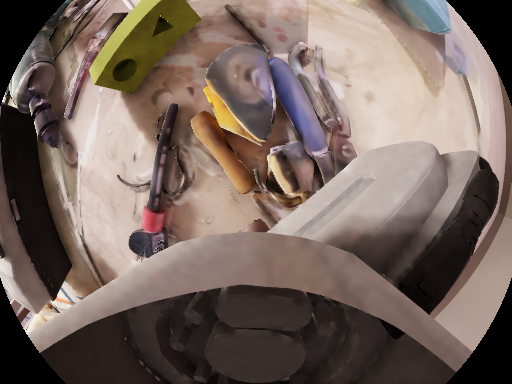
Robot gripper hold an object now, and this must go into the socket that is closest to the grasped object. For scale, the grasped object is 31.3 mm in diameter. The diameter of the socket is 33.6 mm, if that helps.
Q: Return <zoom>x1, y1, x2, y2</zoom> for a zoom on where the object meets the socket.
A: <zoom>70, 0, 330, 260</zoom>
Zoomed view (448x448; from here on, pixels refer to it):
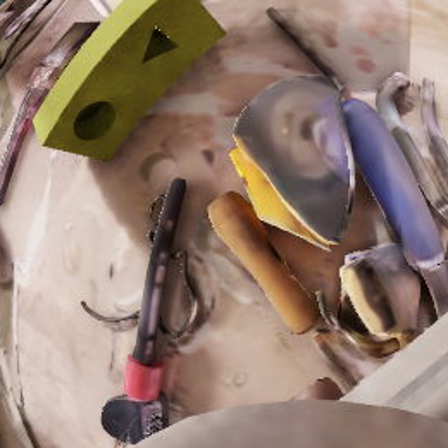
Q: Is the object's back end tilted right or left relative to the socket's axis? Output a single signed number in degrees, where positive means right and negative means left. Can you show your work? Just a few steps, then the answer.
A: Leading end at (302, 391)
10 mm back along its center line: (314, 407)
If it were straight, that would be at (315, 406)
The difference has a component of 0.9 px left
At about 1.98 px/mm, that's 0.9 / 1.98 = 0.5 mm
Its back end leans asin(0.5 / 10) = 3° that way, so its leading end points right
=> -3
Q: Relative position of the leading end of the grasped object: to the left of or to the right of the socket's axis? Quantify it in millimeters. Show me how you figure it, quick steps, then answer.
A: Leading end at (302, 391), socket at (94, 121)
Gap along the axis ≈ 231.4 mm
Pushed straight in, it lands at (102, 115)
Its miss has a component of 10.0 px right
Scale that way ≈ 1.42 px/mm
Offset = 10.0 / 1.42 = 7.0 mm
=> Right, 7.0 mm
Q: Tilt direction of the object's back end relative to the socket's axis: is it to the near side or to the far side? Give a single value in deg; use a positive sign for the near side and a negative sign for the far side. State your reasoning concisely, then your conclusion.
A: If it were straight, the object would be seen about 98° from end-on
It's seen about 82° from end-on
Its back end leans 98 - 82 = 16° to the near side, so its leading end points to the far side
=> 16
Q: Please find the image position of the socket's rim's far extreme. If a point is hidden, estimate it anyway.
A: (103, 134)
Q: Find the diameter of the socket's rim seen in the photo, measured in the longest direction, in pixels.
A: 48 px
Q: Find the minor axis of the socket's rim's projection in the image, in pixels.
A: 33 px
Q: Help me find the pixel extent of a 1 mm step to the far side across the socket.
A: 1.0
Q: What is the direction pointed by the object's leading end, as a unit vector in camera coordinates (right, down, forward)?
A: [-0.60, -0.76, 0.25]
